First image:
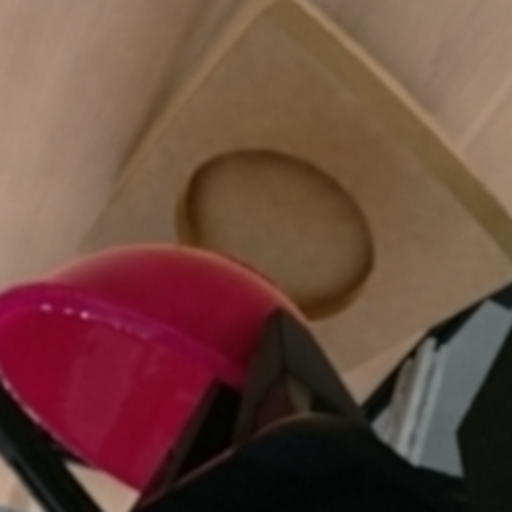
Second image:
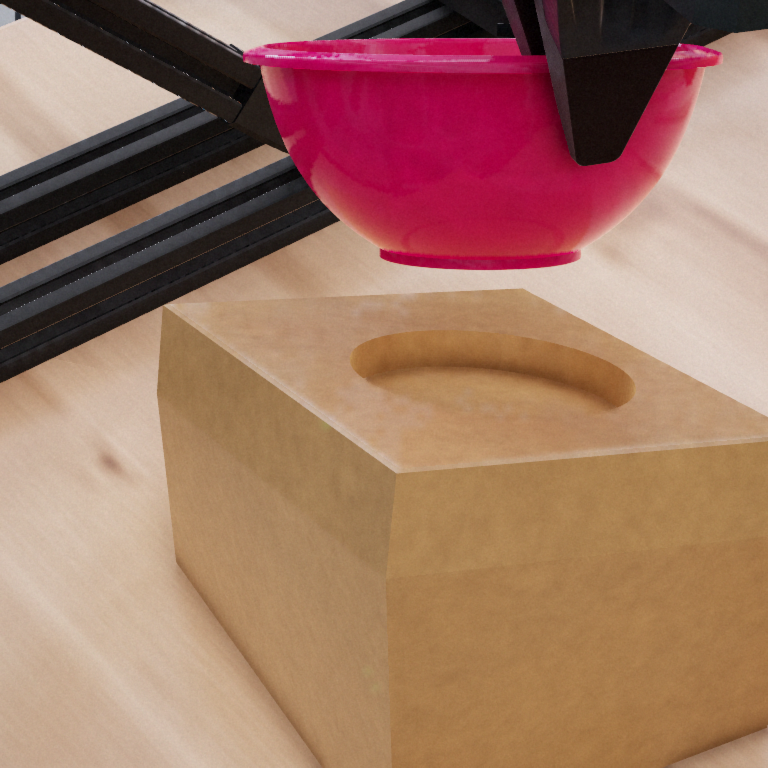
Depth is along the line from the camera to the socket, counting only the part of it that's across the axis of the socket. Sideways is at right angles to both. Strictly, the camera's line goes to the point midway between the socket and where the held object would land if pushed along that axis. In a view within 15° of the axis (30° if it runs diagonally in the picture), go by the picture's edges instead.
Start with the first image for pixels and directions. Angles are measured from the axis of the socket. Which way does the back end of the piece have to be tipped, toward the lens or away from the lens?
Toward the lens
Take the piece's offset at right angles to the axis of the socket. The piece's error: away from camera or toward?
Away from the camera.
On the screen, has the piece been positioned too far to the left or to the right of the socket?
It has been positioned too far to the left.
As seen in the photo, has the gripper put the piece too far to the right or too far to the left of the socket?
It has put it too far to the left.
